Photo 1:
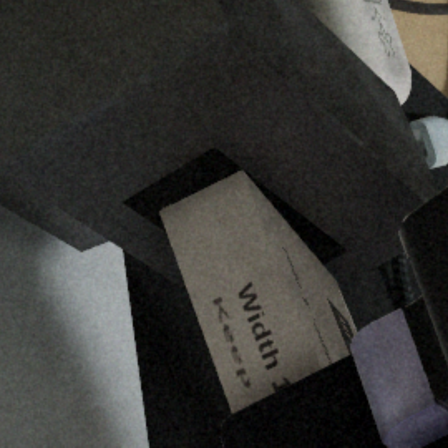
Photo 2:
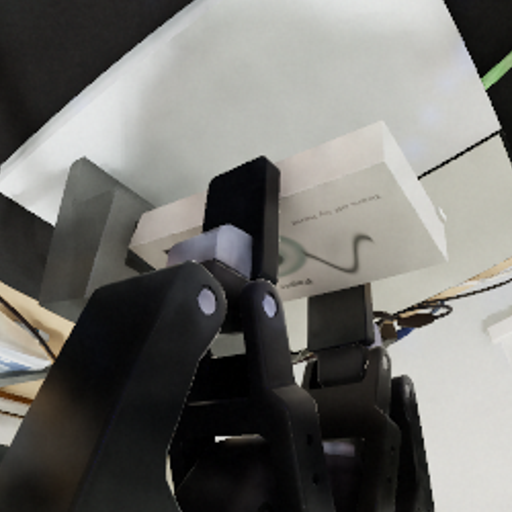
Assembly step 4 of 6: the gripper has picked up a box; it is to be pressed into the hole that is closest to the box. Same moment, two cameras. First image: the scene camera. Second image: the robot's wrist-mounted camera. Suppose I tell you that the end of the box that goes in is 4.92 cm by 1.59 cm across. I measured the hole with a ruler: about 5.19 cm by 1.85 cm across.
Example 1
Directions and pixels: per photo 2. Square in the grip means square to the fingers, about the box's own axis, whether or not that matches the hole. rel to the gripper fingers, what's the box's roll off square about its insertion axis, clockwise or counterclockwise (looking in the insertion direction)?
clockwise
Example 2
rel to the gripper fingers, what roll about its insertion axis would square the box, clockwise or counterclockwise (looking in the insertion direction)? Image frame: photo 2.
counterclockwise
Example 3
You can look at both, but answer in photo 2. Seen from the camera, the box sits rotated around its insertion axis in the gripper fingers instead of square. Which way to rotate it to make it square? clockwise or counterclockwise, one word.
counterclockwise
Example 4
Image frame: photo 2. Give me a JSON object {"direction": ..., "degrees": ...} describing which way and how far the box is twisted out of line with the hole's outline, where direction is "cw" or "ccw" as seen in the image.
{"direction": "cw", "degrees": 7}
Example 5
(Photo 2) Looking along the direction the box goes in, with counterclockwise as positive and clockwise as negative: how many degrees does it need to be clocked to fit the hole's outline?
7°
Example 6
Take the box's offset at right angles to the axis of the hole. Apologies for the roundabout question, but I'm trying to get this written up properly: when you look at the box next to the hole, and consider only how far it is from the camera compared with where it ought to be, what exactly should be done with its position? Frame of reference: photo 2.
Move it farther from the camera
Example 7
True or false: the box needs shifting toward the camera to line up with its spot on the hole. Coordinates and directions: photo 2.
False
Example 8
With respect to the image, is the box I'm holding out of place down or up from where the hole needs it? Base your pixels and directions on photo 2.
up
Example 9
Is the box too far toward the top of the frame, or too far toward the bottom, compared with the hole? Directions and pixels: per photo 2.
Too far toward the top
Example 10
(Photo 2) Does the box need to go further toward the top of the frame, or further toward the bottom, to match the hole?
Further toward the bottom
